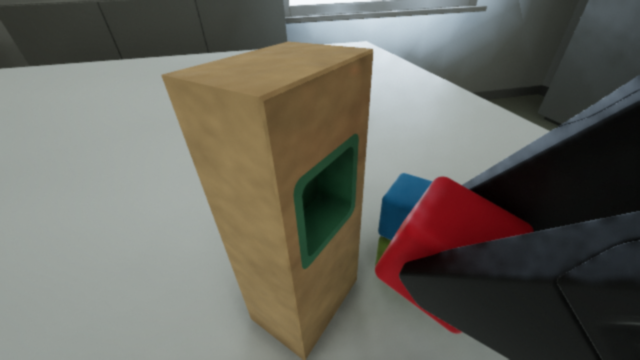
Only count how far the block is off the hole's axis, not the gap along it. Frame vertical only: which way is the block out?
Toward the top
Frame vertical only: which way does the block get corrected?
Toward the bottom
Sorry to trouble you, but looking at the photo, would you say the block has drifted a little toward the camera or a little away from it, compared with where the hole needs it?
toward
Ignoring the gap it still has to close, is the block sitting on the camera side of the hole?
Yes
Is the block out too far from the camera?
No
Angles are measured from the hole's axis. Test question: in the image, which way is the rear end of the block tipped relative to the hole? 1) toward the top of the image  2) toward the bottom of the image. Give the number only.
2
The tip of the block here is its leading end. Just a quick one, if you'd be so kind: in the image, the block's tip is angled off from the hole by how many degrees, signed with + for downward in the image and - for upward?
-12°
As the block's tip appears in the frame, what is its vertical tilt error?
Tip tilted up
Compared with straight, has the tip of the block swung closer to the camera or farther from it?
closer
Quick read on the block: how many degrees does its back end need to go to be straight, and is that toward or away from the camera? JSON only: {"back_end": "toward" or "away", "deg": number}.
{"back_end": "toward", "deg": 12}
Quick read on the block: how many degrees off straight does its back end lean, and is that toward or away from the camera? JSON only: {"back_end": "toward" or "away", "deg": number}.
{"back_end": "away", "deg": 12}
